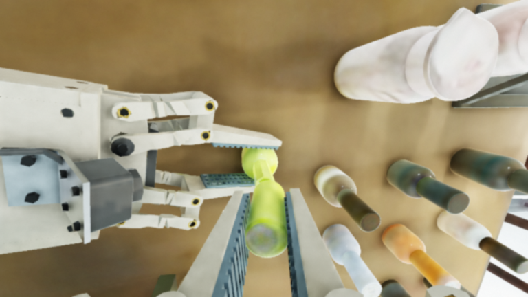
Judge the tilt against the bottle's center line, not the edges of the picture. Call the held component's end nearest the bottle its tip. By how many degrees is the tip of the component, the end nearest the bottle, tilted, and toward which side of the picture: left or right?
8° to the right
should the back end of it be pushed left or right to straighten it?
right
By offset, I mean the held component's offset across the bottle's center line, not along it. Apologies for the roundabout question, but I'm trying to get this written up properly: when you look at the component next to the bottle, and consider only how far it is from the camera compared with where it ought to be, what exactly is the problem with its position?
It's too close to the camera
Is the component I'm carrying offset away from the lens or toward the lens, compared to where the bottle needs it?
It's offset toward the lens.
